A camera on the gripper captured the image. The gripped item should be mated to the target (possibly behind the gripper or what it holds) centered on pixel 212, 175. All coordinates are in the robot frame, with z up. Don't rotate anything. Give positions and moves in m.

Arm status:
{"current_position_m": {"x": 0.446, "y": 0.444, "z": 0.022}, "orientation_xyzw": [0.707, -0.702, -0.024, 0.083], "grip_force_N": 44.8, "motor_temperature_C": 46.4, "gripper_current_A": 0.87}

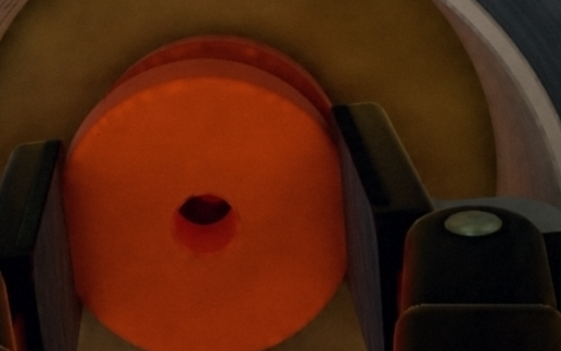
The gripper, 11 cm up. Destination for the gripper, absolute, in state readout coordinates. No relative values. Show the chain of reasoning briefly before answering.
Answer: Now at {"x": 0.446, "y": 0.444, "z": 0.022}
Move by {"x": 0.000, "y": 0.000, "z": 0.110}
x: 0.446 + 0.000 = 0.446
y: 0.444 + 0.000 = 0.444
z: 0.022 + 0.110 = 0.132
=> {"x": 0.446, "y": 0.444, "z": 0.132}
